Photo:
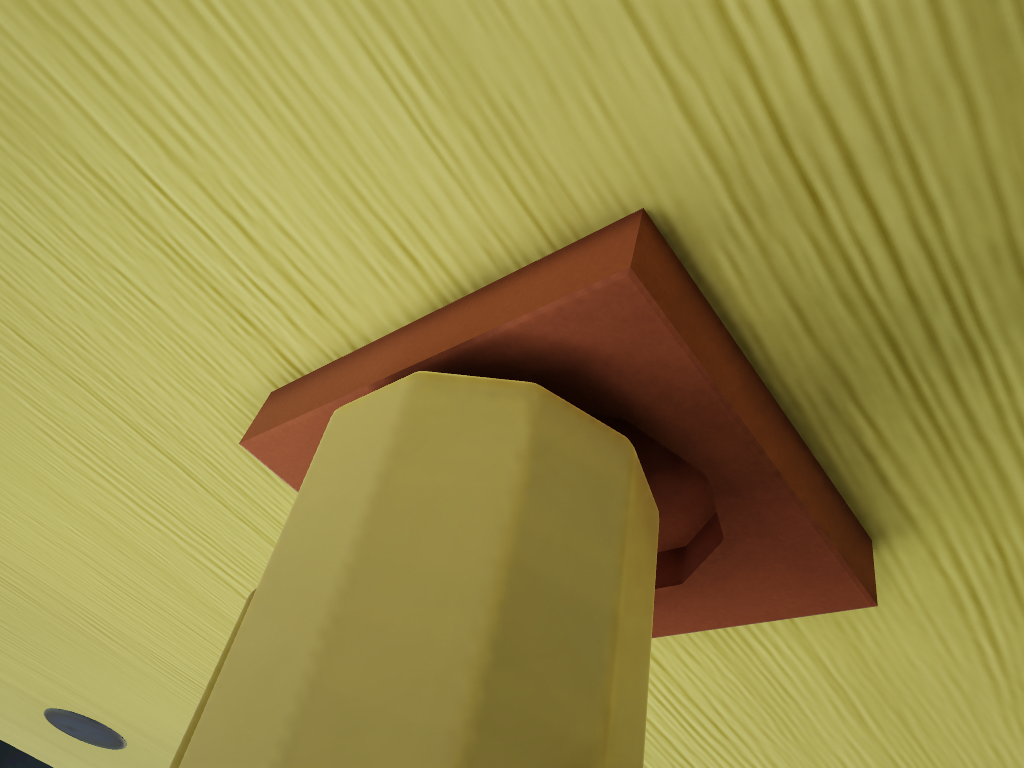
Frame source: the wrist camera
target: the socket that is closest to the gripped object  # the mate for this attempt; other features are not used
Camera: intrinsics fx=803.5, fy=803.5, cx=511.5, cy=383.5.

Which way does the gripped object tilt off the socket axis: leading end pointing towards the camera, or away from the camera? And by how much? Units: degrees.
Towards, 2°
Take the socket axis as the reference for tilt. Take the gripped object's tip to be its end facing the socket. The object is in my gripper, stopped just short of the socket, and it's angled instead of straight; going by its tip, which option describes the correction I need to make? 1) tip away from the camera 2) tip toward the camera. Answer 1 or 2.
1
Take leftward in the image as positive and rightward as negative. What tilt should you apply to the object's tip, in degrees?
-4°
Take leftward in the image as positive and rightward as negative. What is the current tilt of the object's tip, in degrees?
4°
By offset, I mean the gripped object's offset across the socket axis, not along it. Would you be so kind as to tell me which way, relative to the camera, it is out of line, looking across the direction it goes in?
Toward the camera
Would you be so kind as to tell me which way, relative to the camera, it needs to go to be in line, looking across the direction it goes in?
Away from the camera
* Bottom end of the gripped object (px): (488,481)
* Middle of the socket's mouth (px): (565,511)
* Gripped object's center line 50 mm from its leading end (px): (439,684)
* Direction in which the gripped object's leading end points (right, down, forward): [0.18, -0.72, 0.67]
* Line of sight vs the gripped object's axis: 55°
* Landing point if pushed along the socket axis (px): (501,443)
